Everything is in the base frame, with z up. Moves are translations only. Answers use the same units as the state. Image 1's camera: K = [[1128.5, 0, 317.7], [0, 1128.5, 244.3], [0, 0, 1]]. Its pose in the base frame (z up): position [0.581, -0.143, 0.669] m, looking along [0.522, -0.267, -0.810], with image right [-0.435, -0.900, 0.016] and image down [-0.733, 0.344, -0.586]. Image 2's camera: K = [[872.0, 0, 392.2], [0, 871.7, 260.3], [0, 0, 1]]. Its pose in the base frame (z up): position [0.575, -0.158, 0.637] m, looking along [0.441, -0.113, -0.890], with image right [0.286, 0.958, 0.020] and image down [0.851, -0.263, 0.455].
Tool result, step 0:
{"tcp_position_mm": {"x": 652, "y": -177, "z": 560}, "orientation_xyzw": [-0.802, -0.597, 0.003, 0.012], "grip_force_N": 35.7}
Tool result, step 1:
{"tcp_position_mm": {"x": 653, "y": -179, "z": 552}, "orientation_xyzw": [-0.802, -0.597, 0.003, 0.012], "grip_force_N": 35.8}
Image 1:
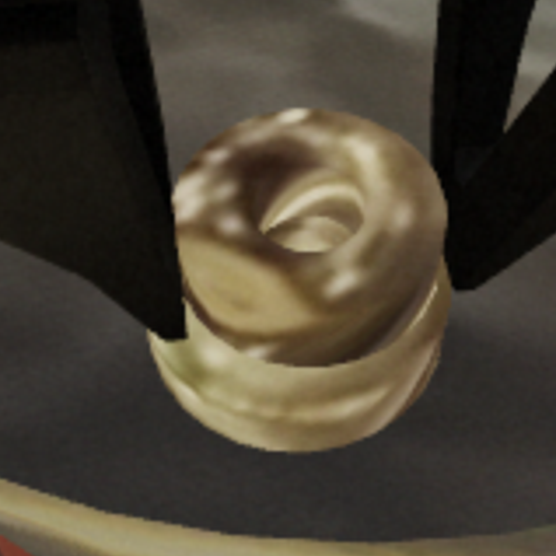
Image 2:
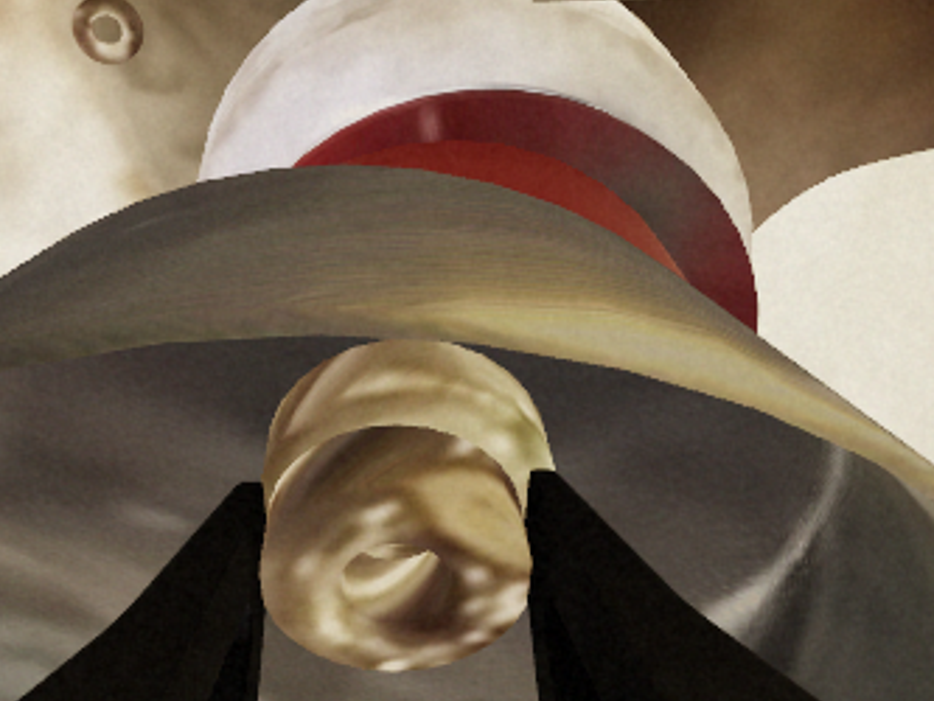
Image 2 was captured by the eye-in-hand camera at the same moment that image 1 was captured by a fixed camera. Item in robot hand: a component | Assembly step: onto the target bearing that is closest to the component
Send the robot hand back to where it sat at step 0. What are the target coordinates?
{"x": 652, "y": -177, "z": 560}
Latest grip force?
35.8 N
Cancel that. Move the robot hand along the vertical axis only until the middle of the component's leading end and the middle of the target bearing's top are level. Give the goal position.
{"x": 653, "y": -179, "z": 551}
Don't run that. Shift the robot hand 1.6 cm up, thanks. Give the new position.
{"x": 653, "y": -179, "z": 568}
